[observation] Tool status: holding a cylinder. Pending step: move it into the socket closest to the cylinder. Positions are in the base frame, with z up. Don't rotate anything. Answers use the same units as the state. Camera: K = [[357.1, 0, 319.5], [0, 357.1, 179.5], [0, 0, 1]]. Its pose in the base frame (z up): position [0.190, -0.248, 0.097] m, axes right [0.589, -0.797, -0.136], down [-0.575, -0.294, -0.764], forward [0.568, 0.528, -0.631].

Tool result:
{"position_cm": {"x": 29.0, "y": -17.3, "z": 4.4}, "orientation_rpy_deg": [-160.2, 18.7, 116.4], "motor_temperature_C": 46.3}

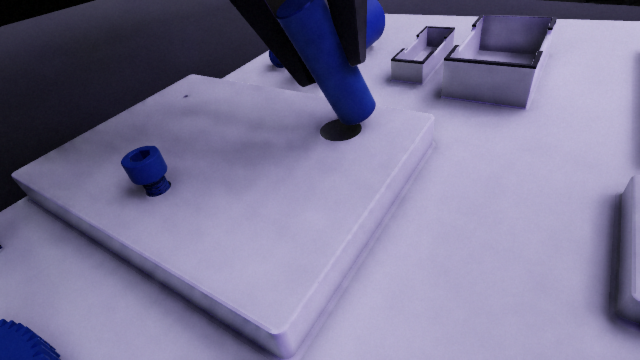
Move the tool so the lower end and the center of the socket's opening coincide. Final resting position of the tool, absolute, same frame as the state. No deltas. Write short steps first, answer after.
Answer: Now at {"x": 29.0, "y": -17.3, "z": 4.4}
Move by {"x": -0.9, "y": 0.3, "z": -0.4}
x: 29.0 - 0.9 = 28.1
y: -17.3 + 0.3 = -17.0
z: 4.4 - 0.4 = 4.0
So: {"x": 28.1, "y": -17.0, "z": 4.0}
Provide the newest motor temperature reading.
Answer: 46.3 C
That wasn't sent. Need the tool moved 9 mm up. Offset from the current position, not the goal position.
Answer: {"x": 0.0, "y": 0.0, "z": 0.9}
